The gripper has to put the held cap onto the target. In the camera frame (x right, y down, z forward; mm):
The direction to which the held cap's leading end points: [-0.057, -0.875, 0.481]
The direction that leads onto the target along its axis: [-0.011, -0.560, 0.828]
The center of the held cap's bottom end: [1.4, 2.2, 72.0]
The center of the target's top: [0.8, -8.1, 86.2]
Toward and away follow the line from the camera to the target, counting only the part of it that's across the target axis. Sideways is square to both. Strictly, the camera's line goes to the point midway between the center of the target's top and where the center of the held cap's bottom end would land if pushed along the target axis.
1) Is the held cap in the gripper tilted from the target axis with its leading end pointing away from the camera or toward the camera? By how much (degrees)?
toward, 27°

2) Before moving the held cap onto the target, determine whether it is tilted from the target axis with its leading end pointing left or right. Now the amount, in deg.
left, 2°

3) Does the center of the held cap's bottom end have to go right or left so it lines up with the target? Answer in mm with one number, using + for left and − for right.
0.4

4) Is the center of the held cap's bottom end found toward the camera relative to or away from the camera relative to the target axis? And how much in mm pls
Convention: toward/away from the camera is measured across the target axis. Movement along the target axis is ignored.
away, 0.6 mm
